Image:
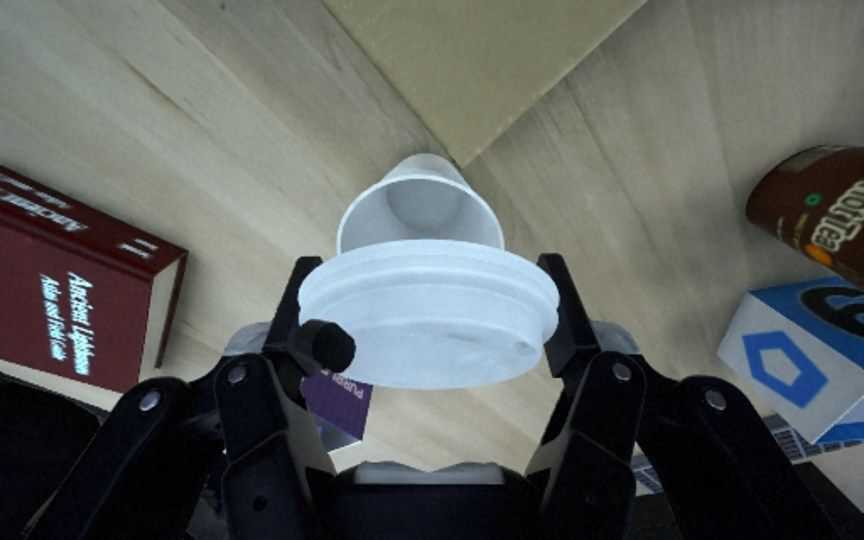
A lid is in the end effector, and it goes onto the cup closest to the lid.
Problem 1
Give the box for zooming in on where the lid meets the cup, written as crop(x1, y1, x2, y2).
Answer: crop(200, 70, 630, 500)
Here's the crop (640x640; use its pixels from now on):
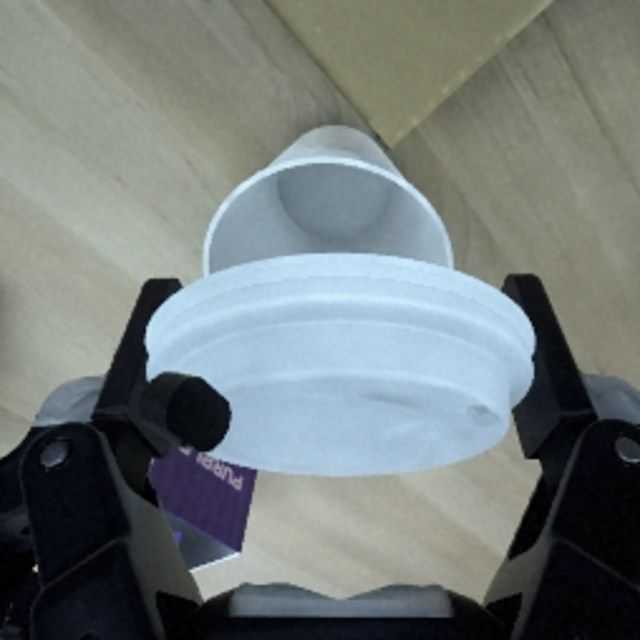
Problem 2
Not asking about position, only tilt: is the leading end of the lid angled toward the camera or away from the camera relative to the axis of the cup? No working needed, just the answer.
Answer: Toward
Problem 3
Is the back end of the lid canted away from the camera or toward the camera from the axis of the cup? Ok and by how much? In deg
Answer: 21° away
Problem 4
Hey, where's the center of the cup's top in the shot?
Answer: (328, 282)
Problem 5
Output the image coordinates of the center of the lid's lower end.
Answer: (340, 372)
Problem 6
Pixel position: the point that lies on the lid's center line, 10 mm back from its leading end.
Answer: (340, 415)
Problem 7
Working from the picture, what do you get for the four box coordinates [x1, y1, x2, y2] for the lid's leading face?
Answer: [146, 252, 534, 428]
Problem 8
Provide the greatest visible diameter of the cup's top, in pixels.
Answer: 252
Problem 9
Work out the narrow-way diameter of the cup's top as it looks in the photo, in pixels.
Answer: 213
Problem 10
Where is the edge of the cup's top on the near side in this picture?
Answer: (333, 155)
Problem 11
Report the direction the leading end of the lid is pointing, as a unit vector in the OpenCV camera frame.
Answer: [0.00, -0.82, 0.57]
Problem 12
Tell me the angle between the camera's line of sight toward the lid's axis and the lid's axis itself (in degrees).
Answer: 65
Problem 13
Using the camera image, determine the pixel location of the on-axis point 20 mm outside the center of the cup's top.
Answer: (325, 321)
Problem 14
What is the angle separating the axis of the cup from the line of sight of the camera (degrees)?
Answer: 32
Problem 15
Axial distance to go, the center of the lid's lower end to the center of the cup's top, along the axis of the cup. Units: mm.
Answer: 39.6 mm
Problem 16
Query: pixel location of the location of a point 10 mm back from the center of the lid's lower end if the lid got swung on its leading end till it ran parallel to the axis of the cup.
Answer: (340, 406)
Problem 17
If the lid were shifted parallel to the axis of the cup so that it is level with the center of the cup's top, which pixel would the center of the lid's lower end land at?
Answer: (342, 281)
